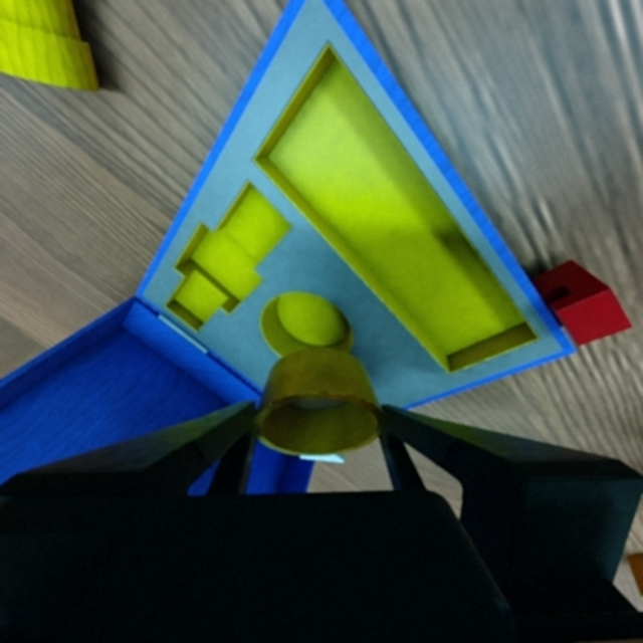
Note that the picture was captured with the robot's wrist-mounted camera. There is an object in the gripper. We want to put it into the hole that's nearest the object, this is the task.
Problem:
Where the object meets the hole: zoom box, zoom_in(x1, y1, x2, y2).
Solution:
zoom_in(190, 230, 430, 470)
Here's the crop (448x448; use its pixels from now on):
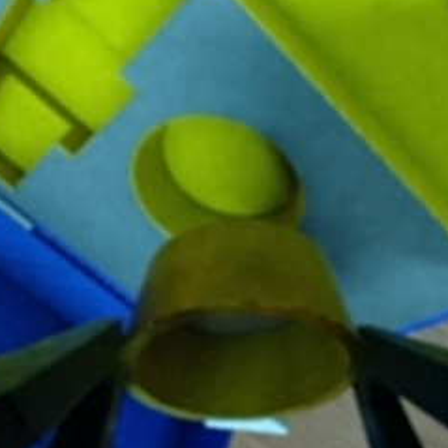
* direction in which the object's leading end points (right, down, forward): [-0.03, -0.67, 0.75]
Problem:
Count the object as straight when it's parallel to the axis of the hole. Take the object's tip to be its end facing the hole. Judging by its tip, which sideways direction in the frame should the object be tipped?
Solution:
Right
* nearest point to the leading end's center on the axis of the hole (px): (183, 263)
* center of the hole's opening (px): (215, 195)
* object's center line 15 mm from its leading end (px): (240, 329)
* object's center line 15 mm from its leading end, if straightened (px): (224, 325)
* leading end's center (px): (238, 280)
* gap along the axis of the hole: 30.9 mm
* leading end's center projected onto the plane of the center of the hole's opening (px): (261, 208)
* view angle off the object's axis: 54°
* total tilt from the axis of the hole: 16°
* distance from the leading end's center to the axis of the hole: 15.9 mm
